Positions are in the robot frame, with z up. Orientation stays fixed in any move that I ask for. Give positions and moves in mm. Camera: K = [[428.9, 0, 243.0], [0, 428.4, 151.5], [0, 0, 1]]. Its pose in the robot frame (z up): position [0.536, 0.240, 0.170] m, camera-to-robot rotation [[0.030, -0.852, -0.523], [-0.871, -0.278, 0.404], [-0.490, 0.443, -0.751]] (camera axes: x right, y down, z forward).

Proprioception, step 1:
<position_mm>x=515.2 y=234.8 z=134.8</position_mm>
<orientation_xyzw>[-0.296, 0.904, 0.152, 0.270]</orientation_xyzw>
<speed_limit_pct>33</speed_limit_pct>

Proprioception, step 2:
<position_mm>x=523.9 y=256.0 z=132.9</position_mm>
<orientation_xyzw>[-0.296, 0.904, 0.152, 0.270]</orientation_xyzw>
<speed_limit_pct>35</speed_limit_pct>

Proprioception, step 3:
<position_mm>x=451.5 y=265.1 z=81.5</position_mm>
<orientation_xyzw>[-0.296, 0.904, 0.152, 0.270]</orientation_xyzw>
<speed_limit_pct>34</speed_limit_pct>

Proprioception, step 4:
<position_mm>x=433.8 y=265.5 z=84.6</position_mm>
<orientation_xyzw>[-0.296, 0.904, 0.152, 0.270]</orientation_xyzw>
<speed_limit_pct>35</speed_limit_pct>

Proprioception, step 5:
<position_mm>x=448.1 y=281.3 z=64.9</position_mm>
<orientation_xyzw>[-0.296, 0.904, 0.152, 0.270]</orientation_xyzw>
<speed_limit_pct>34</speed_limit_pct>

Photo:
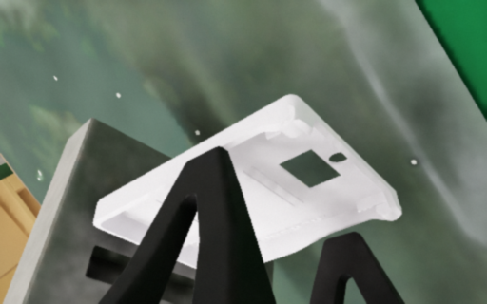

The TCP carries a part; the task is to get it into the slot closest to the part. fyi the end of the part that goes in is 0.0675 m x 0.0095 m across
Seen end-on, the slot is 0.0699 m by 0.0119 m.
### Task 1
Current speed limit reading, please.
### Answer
34%

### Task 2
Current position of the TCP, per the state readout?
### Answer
x=448.1 y=281.3 z=64.9
